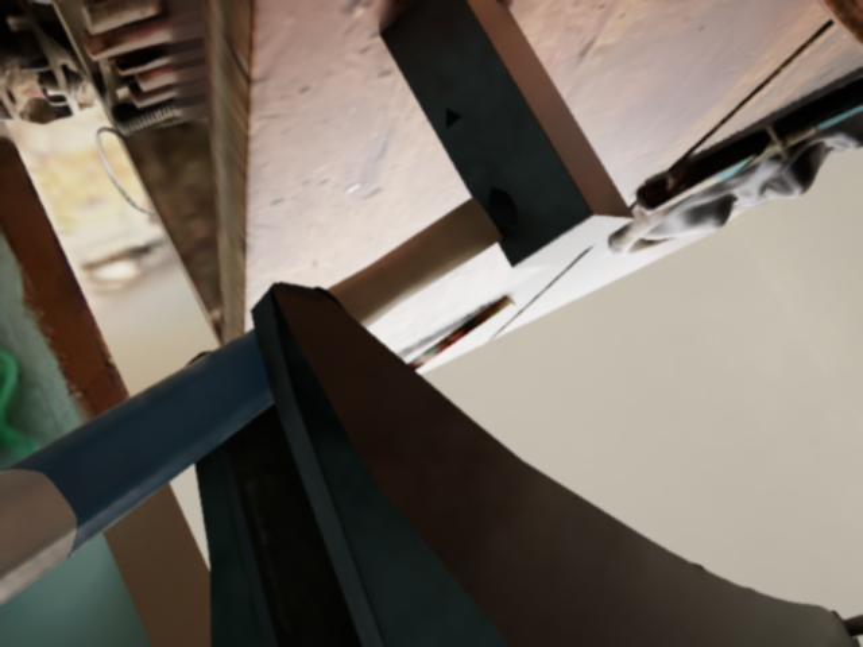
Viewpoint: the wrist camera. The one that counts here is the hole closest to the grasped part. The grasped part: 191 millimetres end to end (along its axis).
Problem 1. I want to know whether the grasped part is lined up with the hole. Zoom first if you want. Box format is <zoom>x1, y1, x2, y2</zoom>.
<zoom>380, 120, 560, 300</zoom>
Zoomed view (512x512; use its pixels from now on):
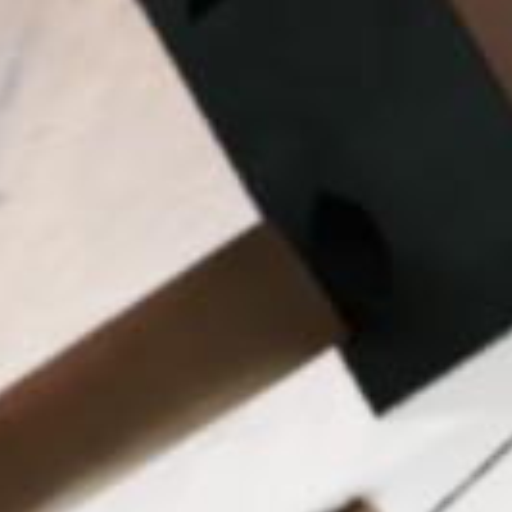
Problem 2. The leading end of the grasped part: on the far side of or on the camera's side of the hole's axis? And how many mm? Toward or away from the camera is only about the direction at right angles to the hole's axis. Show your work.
Leading end at (308, 276), hole at (352, 250)
Gap along the axis ≈ 1.8 mm
Pushed straight in, it lands at (316, 276)
Its miss has a component of 33.5 px away from the camera
Scale that way ≈ 9.99 px/mm
Offset = 33.5 / 9.99 = 3.4 mm
So: 3.4 mm to the far side
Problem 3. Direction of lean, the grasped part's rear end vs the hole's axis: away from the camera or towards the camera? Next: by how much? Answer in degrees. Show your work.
Leading end at (308, 276)
50 mm back along its center line: (116, 401)
If it were straight, that would be at (20, 261)
The difference has a component of 94.0 px towards the camera
At about 12.01 px/mm, that's 94.0 / 12.01 = 7.8 mm
Its rear end leans asin(7.8 / 50) = 9° that way, so its leading end points away from the camera
So: 9° towards
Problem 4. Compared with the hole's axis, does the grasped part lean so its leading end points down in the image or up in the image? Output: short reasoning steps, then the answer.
Leading end at (308, 276)
50 mm back along its center line: (116, 401)
If it were straight, that would be at (20, 261)
The difference has a component of 131.6 px down in the image
At about 13.89 px/mm, that's 131.6 / 13.89 = 9.5 mm
Its rear end leans asin(9.5 / 50) = 11° that way, so its leading end points up in the image
So: Up
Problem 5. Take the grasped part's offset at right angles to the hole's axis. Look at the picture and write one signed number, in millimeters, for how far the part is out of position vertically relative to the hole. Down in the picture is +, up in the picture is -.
+2.6 mm
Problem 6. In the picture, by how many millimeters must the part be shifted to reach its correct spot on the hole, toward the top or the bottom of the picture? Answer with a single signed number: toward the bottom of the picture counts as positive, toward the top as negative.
-2.6 mm
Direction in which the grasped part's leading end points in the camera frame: [0.34, -0.30, 0.89]
